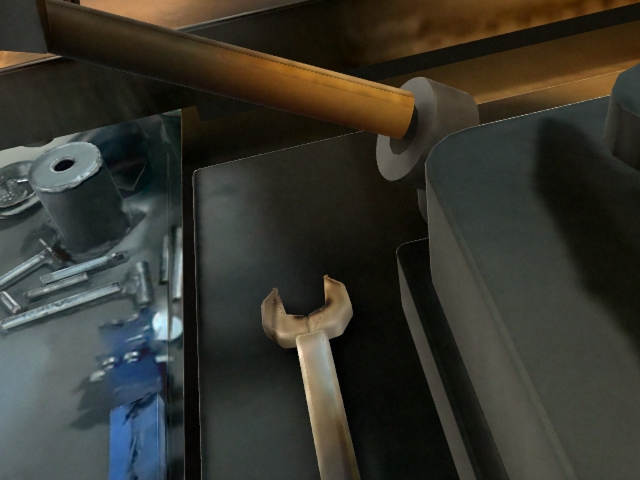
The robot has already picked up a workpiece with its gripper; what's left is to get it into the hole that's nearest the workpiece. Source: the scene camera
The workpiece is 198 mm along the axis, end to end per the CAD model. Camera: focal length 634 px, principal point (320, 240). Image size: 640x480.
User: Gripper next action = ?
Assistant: Swing the workpiece's tail end 3 degrees toward the top of the picture and 12 degrees toward the viewer, pivoting on its leading end. Shift the workpiece 3.5 mm toward the bottom of the picture and 6.0 mm away from the viewer. Then guide it straight in.
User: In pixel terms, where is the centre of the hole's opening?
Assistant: (403, 129)
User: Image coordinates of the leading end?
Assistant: (404, 115)
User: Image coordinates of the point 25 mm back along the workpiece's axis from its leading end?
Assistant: (314, 92)
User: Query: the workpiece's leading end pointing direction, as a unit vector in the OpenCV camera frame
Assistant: [0.96, 0.20, 0.19]
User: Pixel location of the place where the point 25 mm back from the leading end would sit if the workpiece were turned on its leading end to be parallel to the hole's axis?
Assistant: (320, 88)
